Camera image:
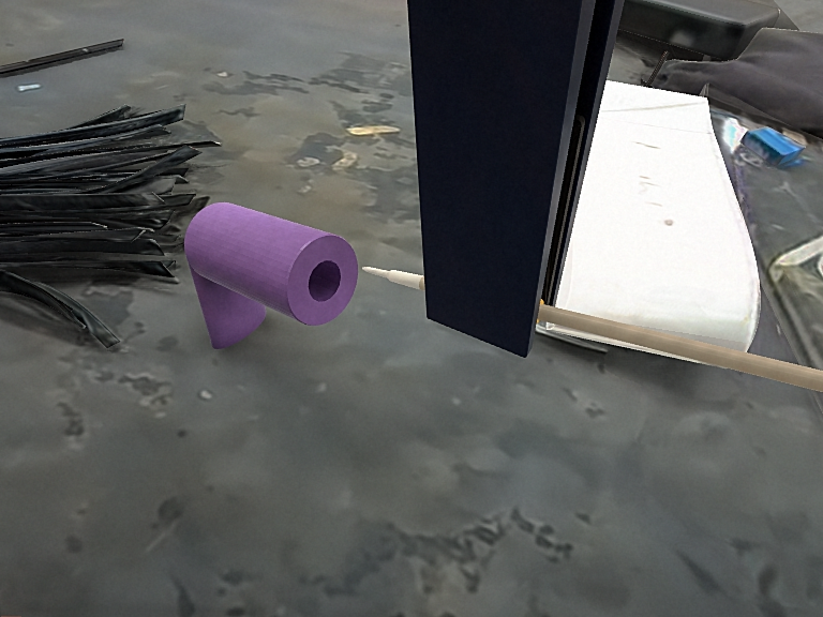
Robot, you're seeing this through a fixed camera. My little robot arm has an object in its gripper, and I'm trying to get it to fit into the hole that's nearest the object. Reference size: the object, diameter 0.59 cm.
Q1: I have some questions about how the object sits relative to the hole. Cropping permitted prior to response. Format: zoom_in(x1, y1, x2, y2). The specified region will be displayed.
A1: zoom_in(280, 190, 430, 340)
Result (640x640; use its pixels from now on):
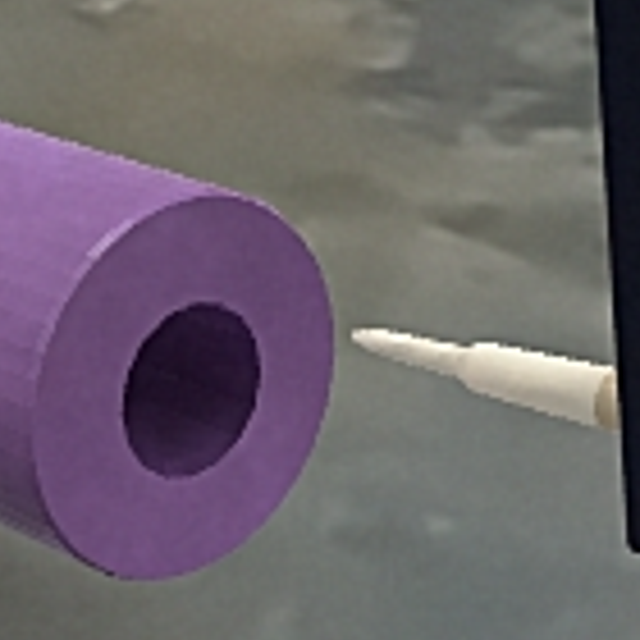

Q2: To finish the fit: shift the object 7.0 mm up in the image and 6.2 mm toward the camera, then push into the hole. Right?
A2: No. That move goes the wrong way. Tilt the object's rear end 4 degrees down in the image and 5 degrees toward the camera, pivoting on its leading end. Shift the object 7.0 mm down in the image and 6.2 mm toward the camera. Then slide it straight in.
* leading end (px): [354, 336]
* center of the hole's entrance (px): [193, 391]
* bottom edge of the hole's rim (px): [162, 477]
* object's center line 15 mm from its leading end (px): [543, 382]
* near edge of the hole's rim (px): [128, 369]
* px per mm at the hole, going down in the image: 15.3
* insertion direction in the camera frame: [-0.77, -0.29, 0.57]
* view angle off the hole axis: 45 degrees
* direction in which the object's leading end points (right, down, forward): [-0.84, -0.23, 0.50]
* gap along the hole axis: 6.0 mm
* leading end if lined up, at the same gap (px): [256, 415]
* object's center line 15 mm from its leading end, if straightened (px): [526, 394]
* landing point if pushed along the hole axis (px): [290, 314]
